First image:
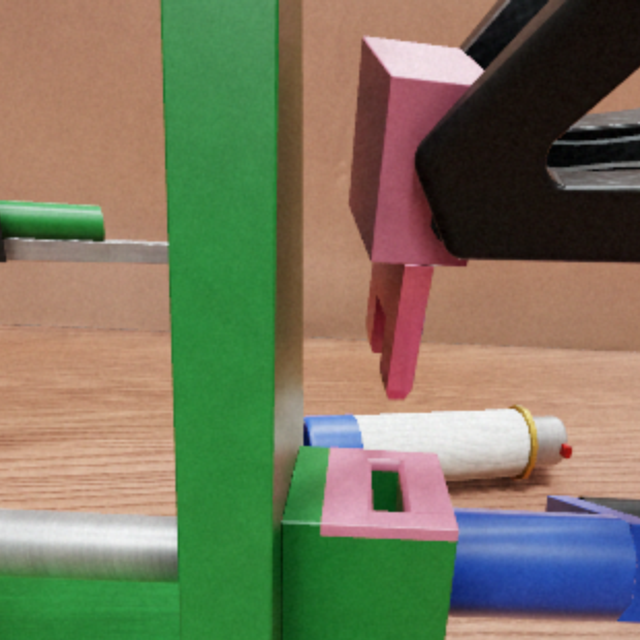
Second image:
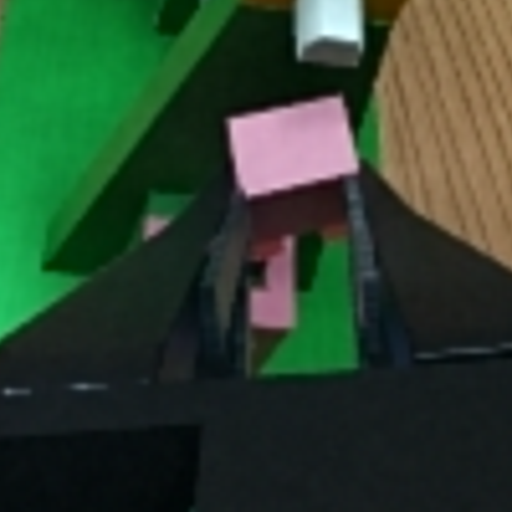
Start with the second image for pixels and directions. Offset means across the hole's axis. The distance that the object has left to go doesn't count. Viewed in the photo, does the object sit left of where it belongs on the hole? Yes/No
No
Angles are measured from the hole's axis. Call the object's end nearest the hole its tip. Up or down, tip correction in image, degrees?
Down 3.9°
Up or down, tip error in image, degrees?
Up 3.9°
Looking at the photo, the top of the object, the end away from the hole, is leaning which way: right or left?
left
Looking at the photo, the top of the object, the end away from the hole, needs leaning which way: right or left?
right
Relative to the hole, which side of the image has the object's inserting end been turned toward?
Right
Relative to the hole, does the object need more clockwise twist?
Yes.
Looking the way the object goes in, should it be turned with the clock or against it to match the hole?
With it
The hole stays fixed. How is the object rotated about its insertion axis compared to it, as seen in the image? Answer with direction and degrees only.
counterclockwise 10.9 degrees
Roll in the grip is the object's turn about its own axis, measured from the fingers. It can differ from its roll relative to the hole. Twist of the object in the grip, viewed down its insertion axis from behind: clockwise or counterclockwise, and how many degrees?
Counterclockwise 9.2°
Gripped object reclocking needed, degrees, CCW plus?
-9.2°
